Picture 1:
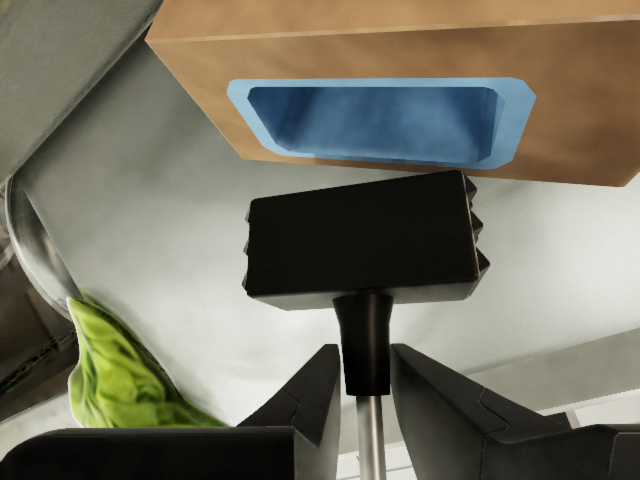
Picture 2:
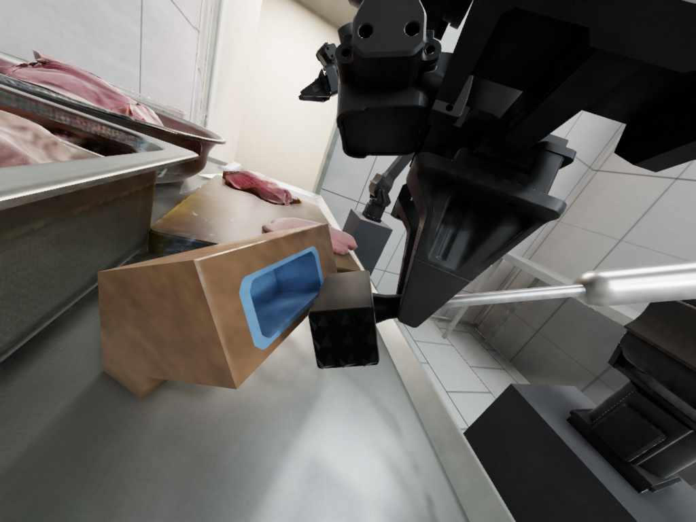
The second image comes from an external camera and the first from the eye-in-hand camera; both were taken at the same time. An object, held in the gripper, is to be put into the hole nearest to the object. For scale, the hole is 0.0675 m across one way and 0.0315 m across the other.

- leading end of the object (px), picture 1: (357, 203)
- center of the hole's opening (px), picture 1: (367, 126)
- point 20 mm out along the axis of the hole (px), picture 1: (352, 189)
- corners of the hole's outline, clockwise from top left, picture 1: (239, 86), (509, 86), (487, 164), (280, 151)
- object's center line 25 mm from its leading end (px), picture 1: (361, 282)
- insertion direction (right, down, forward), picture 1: [0.24, -0.93, 0.29]
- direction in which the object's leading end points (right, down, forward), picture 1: [-0.02, -0.95, 0.32]
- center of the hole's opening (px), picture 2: (293, 287)
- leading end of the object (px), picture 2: (322, 312)
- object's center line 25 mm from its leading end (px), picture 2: (365, 308)
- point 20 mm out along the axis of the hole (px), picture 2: (323, 285)
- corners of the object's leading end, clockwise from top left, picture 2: (326, 273), (332, 311), (316, 371), (305, 314)
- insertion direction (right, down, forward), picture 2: [-0.94, 0.09, 0.34]
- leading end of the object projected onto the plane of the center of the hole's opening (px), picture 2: (297, 312)
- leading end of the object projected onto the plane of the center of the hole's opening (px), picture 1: (367, 157)
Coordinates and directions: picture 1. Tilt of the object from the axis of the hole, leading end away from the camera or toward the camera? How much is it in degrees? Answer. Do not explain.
away, 1 deg
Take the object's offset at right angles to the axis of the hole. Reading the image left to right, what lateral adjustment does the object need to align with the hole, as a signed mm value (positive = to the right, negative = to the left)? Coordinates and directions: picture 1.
-2.3 mm
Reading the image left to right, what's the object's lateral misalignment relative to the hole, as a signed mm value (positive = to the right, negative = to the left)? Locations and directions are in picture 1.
+2.3 mm
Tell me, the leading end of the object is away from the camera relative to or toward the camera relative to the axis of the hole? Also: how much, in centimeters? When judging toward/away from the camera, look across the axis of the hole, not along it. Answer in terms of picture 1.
away, 1.59 cm
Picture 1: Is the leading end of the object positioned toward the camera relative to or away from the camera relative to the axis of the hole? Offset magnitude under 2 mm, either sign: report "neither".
away
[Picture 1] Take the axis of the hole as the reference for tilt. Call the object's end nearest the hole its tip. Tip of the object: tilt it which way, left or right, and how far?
15° to the right
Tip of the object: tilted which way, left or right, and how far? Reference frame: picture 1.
15° to the left
